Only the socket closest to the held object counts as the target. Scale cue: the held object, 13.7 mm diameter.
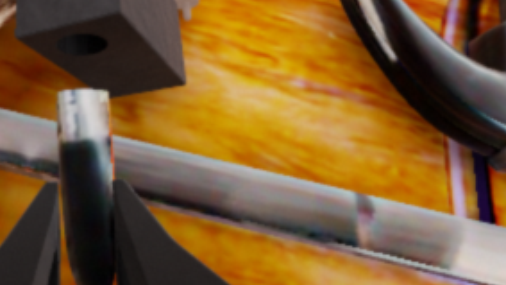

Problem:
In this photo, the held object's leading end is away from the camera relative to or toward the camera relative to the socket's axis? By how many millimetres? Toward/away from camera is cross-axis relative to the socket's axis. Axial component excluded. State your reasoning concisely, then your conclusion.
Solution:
Leading end at (82, 92), socket at (81, 45)
Gap along the axis ≈ 14.3 mm
Pushed straight in, it lands at (81, 41)
Its miss has a component of 3.8 px toward the camera
Scale that way ≈ 1.54 px/mm
Offset = 3.8 / 1.54 = 2.5 mm
So: Toward, 2.5 mm
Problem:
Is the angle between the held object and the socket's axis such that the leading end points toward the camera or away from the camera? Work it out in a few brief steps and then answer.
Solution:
If it were straight, the held object would be seen about 71° from end-on
It's seen about 82° from end-on
Its tail end leans 82 - 71 = 11° away from the camera, so its leading end points toward the camera
So: Toward
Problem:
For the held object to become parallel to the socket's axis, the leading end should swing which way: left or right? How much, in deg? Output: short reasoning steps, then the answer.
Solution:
Leading end at (82, 92)
30 mm back along its center line: (88, 216)
If it were straight, that would be at (85, 216)
The difference has a component of 2.9 px right
At about 4.26 px/mm, that's 2.9 / 4.26 = 0.7 mm
Its tail end leans asin(0.7 / 30) = 1° that way, so its leading end points left
So: Right, 1°
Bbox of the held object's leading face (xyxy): [56, 87, 108, 95]
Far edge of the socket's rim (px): (82, 55)
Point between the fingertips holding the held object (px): (85, 201)
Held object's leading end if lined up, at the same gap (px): (83, 95)
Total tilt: 11°
